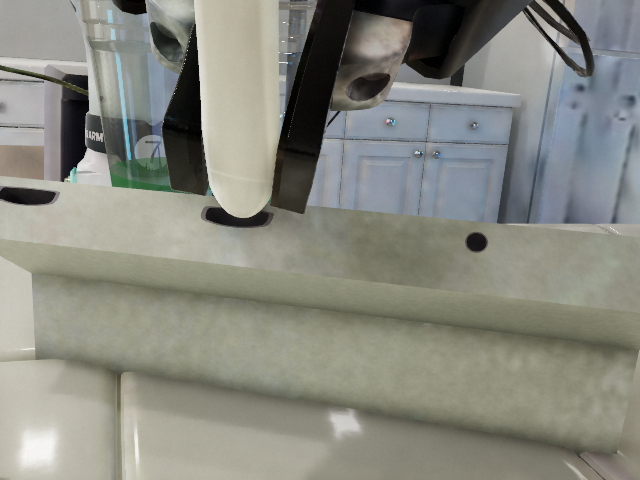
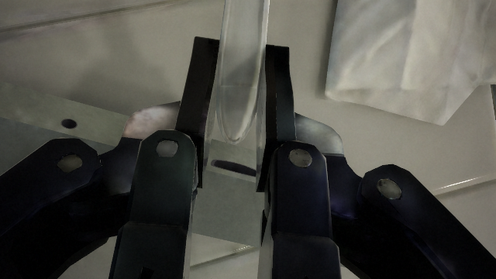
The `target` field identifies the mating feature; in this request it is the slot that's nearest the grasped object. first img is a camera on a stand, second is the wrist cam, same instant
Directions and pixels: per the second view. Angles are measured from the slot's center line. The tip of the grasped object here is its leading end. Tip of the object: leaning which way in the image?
Right
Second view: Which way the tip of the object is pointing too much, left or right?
It points too much to the right.
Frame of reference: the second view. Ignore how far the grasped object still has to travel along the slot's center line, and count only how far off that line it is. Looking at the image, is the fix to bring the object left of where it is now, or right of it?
The fix is to bring it right.
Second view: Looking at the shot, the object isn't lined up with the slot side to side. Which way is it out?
Left
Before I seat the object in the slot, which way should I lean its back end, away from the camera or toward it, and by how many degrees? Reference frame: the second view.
Away from the camera, by 5 degrees.
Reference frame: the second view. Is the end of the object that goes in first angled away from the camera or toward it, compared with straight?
away
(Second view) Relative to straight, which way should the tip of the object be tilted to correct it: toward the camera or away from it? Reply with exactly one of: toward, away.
toward
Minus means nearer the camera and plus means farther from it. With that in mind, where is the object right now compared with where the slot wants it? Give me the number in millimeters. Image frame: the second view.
+1 mm
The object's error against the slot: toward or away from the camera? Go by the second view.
Away
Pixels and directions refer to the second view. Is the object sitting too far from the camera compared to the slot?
Yes
